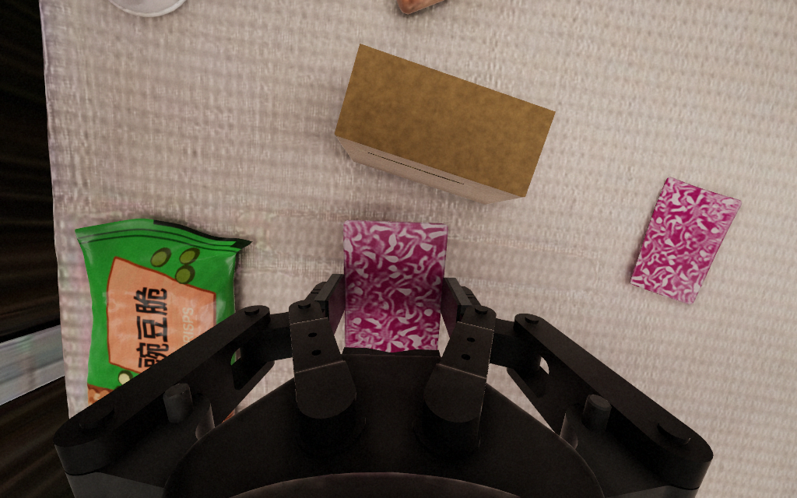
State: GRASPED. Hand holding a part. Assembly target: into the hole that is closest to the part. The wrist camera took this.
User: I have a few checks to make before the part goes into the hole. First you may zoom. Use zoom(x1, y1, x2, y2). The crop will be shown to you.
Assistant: zoom(210, 100, 570, 460)
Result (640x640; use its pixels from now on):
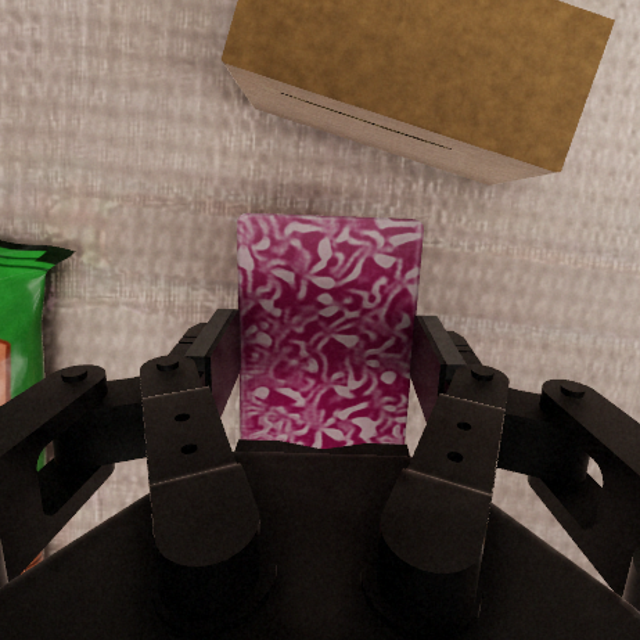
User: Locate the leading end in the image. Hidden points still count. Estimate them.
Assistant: [330, 215]
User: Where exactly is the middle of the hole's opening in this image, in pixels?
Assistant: [366, 121]
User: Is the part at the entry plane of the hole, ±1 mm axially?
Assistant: No
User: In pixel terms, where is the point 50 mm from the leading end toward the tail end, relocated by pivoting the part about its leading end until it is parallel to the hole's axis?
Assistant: [282, 369]
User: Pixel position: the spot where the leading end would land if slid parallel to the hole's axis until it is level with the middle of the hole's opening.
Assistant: [363, 111]
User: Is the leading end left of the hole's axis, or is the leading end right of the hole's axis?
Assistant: Left
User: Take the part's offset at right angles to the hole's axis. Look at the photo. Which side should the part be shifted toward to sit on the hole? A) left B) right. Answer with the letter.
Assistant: B
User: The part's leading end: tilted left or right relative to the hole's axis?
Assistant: Left
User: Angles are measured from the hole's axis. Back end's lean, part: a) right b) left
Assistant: a
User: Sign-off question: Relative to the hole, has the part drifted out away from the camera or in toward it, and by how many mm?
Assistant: In toward the camera, 13 mm
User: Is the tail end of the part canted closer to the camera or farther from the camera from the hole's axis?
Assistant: Farther
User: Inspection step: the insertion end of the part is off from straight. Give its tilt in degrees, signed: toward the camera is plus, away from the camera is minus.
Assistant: 10°
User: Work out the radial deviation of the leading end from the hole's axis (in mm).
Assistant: 13 mm
